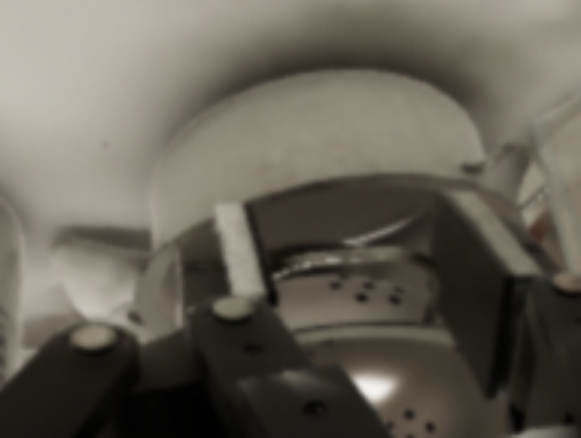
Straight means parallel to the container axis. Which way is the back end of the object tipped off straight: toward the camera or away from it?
The back end is tipped toward the camera.
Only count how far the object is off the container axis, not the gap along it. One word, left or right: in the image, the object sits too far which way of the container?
left
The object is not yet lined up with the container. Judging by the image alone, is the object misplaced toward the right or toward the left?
Toward the left
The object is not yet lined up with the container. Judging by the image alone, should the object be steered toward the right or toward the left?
Toward the right
